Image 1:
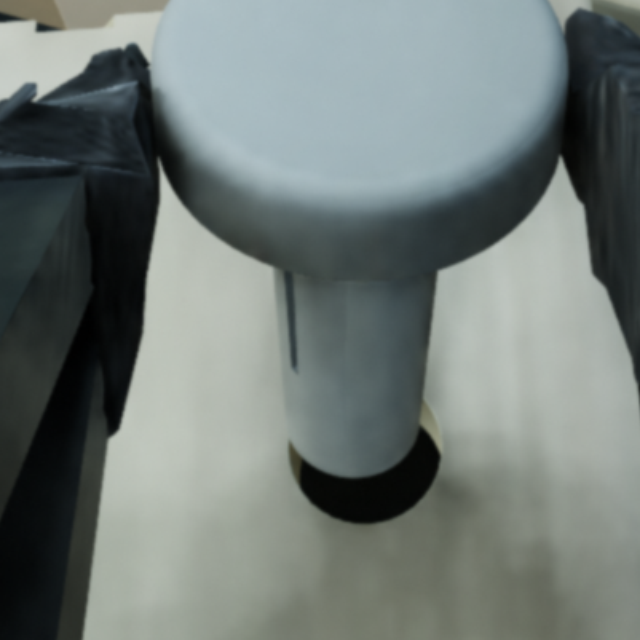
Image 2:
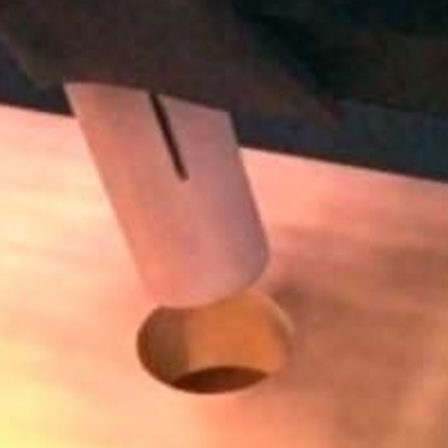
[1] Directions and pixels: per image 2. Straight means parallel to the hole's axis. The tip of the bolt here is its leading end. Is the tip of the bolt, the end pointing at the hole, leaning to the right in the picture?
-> Yes
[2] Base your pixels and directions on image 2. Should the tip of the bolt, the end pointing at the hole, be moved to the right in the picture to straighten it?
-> No
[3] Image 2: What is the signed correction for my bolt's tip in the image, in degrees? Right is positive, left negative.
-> -11°
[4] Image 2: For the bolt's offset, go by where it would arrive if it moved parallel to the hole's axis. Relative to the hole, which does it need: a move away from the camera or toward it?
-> away
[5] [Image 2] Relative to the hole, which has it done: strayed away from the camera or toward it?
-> toward
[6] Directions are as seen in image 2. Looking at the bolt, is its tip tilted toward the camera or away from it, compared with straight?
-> toward
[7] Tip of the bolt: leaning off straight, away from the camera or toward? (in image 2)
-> Toward
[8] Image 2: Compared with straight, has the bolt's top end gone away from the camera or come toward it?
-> Away
